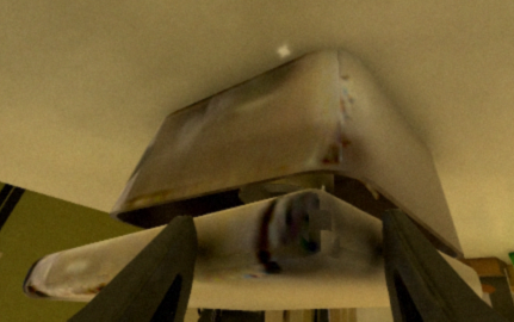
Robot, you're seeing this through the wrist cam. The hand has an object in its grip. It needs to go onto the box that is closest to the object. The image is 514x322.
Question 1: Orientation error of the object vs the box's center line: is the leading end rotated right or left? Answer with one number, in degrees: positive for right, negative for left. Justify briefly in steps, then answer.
Leading end at x=269, y=259
20 mm back along its center line: x=267, y=299
If it were straight, that would be at x=264, y=299
The difference has a component of 3.0 px right
At about 1.76 px/mm, that's 3.0 / 1.76 = 1.7 mm
Its tail end leans asin(1.7 / 20) = 5° that way, so its leading end points left
So: -5
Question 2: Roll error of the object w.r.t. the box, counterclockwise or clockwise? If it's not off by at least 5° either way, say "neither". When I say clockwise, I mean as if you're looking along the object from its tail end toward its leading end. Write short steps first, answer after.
Across its leading end, its midline runs from x=173, y=272 to x=424, y=239
Matched to the box, that would run from x=172, y=272 to x=424, y=239
So it's rolled about 0°
So: neither
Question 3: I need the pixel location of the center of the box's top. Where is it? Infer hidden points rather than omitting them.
x=288, y=238
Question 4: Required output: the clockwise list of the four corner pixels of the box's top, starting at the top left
x=97, y=214, x=349, y=162, x=472, y=261, x=266, y=265
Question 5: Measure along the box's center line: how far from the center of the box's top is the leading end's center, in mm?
15.6 mm
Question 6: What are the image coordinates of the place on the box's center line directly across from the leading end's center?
x=285, y=264
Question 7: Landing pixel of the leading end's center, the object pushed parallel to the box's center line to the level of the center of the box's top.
x=272, y=232
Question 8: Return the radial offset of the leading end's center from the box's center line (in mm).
16.0
